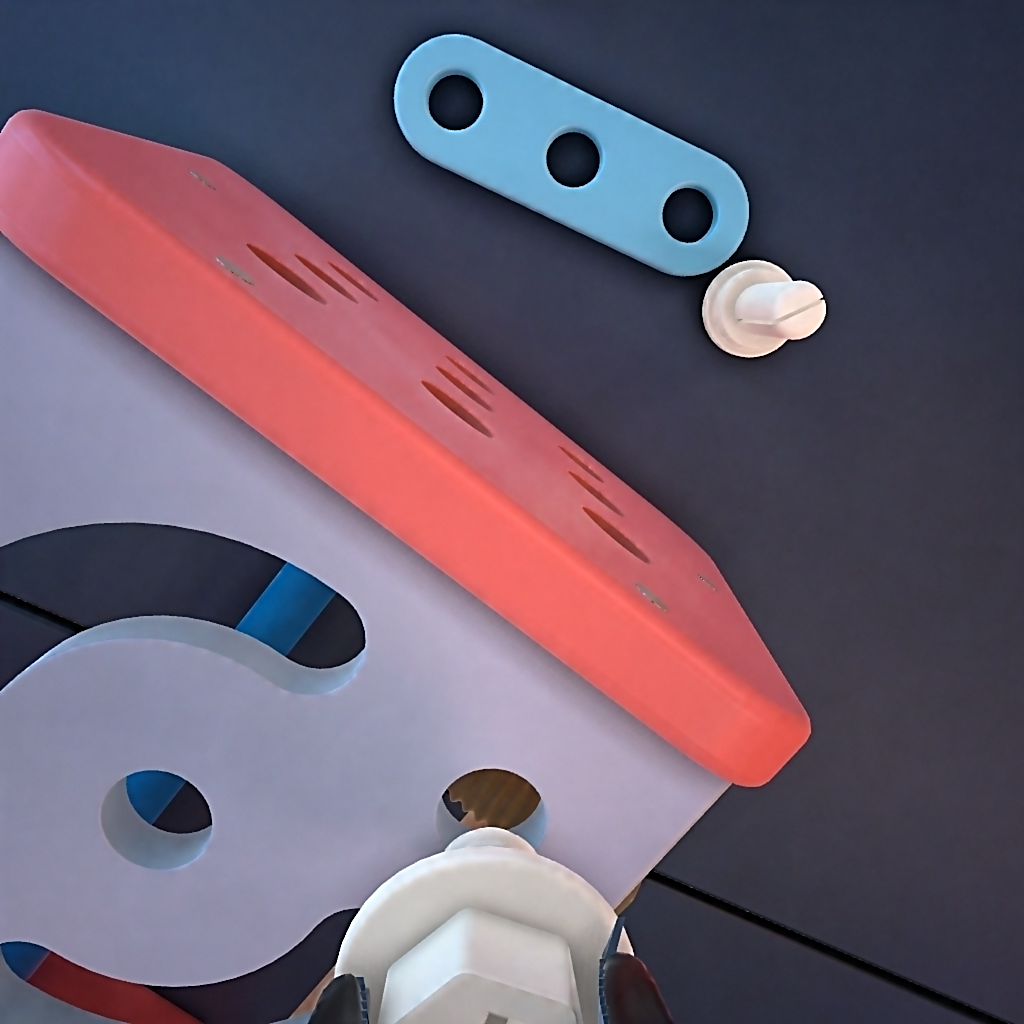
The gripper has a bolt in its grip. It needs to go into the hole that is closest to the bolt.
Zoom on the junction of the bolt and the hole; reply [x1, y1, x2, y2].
[280, 594, 710, 1024]
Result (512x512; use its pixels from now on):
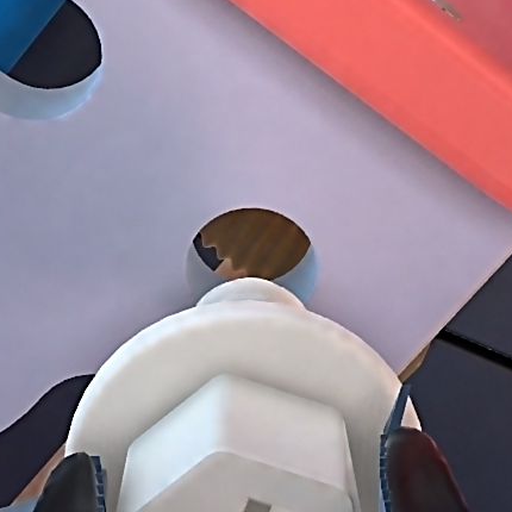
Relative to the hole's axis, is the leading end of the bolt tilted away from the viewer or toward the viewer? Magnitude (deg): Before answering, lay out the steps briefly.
If it were straight, the bolt would be seen about 34° from end-on
It's seen about 29° from end-on
Its tail end leans 34 - 29 = 5° toward the viewer, so its leading end points away from the viewer
Answer: Away, 5°
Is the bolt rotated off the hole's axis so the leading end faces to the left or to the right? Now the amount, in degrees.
0°
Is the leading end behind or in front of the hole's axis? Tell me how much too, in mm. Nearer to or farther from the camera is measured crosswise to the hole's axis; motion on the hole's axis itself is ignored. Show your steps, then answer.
Leading end at [247, 325], hole at [251, 268]
Gap along the axis ≈ 5.5 mm
Pushed straight in, it lands at [247, 298]
Its miss has a component of 30.6 px away from the viewer
Scale that way ≈ 7.59 px/mm
Offset = 30.6 / 7.59 = 4.0 mm
Answer: Behind, 4.0 mm
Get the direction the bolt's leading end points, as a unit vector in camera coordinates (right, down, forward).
[-0.01, -0.15, 0.99]
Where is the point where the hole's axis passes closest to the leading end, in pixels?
[250, 294]
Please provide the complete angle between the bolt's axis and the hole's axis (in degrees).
4°
